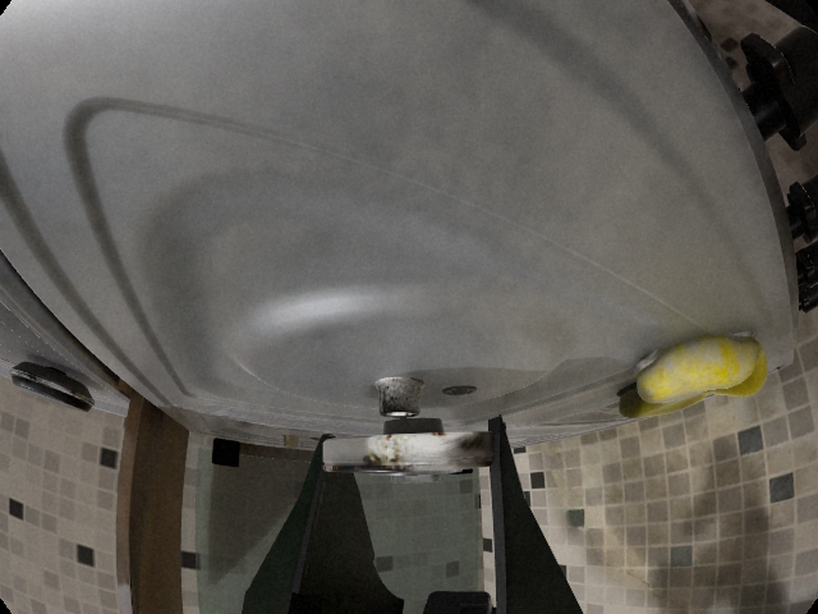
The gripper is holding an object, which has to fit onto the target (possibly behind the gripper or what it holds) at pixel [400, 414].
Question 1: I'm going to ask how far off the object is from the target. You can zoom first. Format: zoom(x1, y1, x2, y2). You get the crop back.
zoom(350, 400, 480, 530)
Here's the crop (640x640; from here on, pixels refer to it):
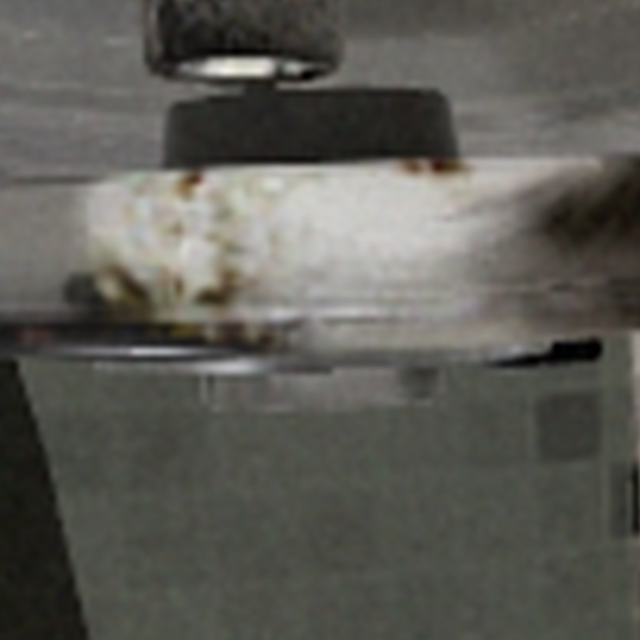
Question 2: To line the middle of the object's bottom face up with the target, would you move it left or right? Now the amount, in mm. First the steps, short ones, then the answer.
Leading end at [307, 106], target at [245, 72]
Gap along the axis ≈ 2.3 mm
Pushed straight on, it lands at [307, 78]
Its miss has a component of 61.9 px right
Scale that way ≈ 13.11 px/mm
Offset = 61.9 / 13.11 = 4.7 mm
So: left, 4.7 mm
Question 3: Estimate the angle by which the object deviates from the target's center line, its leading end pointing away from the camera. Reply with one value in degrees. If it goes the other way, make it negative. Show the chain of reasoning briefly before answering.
If it were straight, the object would be seen about 82° from end-on
It's seen about 83° from end-on
Its tail end leans 83 - 82 = 1° away from the camera, so its leading end points towards the camera
So: -1
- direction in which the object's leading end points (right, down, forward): [-0.04, -0.89, 0.45]
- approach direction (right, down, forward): [-0.02, -0.89, 0.46]
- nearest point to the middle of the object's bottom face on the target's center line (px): [245, 101]
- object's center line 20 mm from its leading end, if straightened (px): [312, 365]
